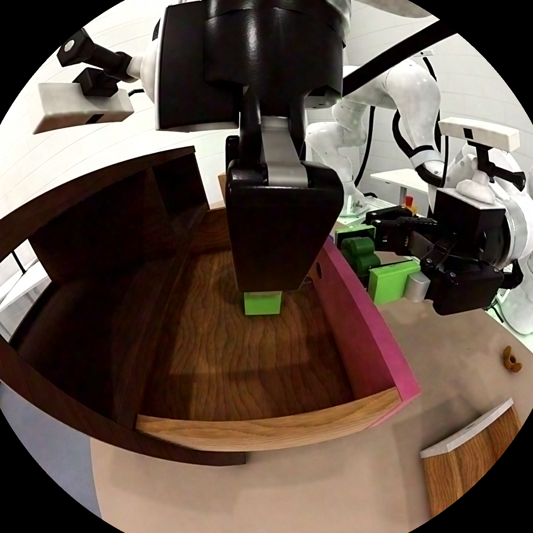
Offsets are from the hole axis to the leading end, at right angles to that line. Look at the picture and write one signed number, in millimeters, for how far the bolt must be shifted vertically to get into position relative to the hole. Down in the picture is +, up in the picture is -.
-7.0 mm
